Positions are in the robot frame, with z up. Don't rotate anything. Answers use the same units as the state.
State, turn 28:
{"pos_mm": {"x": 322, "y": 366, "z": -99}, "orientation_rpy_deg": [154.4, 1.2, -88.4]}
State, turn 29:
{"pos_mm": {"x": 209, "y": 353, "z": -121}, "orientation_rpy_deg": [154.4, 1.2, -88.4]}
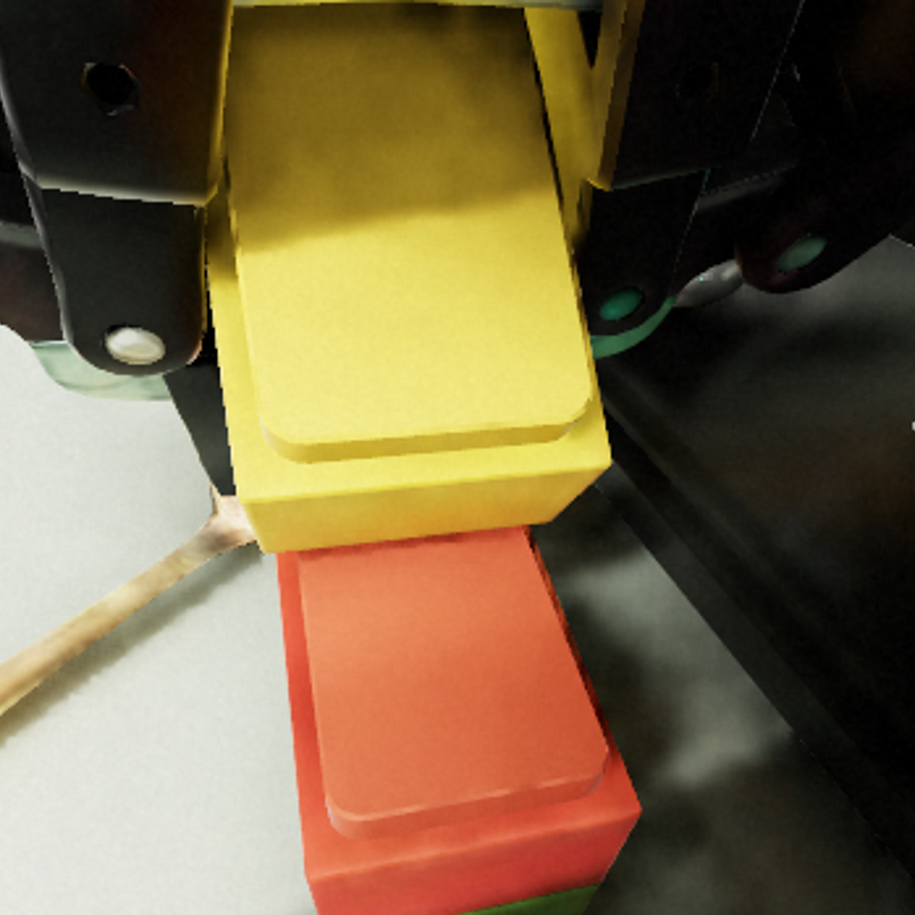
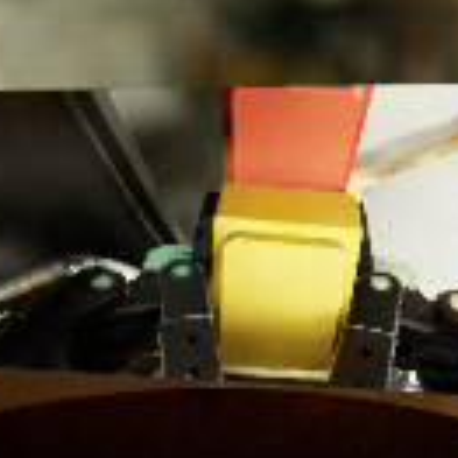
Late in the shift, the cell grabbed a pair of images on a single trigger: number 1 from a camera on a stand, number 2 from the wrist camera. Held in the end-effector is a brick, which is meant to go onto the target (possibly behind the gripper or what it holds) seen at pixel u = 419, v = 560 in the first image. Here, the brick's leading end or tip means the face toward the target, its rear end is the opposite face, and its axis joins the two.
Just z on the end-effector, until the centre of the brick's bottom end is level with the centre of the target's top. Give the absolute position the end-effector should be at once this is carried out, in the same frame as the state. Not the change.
{"x": 209, "y": 353, "z": -141}

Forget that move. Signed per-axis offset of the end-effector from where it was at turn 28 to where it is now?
{"x": -113, "y": -13, "z": -22}

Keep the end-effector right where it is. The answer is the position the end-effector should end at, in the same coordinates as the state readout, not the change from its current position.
{"x": 209, "y": 353, "z": -121}
